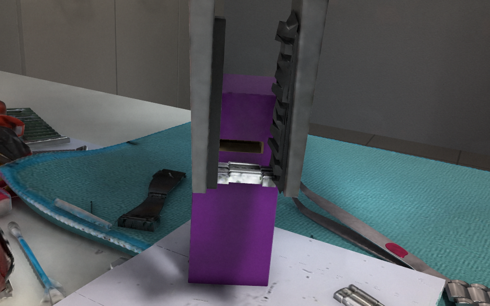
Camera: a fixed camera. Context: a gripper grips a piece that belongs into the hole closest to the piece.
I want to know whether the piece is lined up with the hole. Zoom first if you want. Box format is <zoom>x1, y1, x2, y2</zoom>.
<zoom>170, 120, 280, 230</zoom>
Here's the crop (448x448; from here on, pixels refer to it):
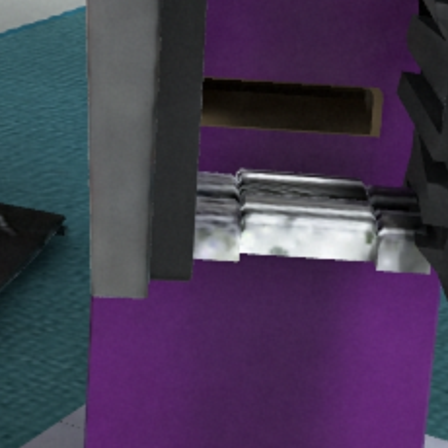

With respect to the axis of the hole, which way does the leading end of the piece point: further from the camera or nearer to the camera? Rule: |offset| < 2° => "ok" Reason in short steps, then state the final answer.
If it were straight, the piece would be seen about 22° from end-on
It's seen about 16° from end-on
Its rear end leans 22 - 16 = 6° nearer to the camera, so its leading end points further from the camera
=> Further

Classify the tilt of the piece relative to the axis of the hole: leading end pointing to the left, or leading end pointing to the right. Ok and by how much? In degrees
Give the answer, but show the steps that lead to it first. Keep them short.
Leading end at [297, 186]
10 mm back along its center line: [304, 223]
If it were straight, that would be at [301, 236]
The difference has a component of 3.8 px to the right
At about 13.63 px/mm, that's 3.8 / 13.63 = 0.3 mm
Its rear end leans asin(0.3 / 10) = 2° that way, so its leading end points to the left
=> Left, 2°

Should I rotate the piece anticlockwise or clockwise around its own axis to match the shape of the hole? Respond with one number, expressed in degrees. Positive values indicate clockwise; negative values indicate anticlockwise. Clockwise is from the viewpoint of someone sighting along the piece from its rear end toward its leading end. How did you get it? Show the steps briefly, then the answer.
Across its leading end, its midline runs from [235, 181] to [360, 190]
Matched to the hole, that would run from [235, 182] to [360, 189]
So it's rolled about 1° clockwise
=> -1

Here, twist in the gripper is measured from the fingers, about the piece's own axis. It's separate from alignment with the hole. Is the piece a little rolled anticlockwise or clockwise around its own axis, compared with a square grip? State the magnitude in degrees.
Clockwise, 1°

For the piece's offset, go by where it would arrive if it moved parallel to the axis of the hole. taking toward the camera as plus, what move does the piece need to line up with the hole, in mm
-1.7 mm

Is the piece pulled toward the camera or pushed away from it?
pulled

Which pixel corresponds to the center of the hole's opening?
[267, 105]

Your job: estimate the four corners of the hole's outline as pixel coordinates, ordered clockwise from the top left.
[162, 75], [374, 89], [370, 134], [159, 121]

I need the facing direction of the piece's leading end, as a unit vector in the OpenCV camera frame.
[-0.05, -0.25, 0.97]

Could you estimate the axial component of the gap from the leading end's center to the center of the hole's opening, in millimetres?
24.0 mm

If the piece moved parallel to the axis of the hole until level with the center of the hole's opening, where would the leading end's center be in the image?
[291, 86]

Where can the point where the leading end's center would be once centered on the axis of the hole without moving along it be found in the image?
[270, 207]
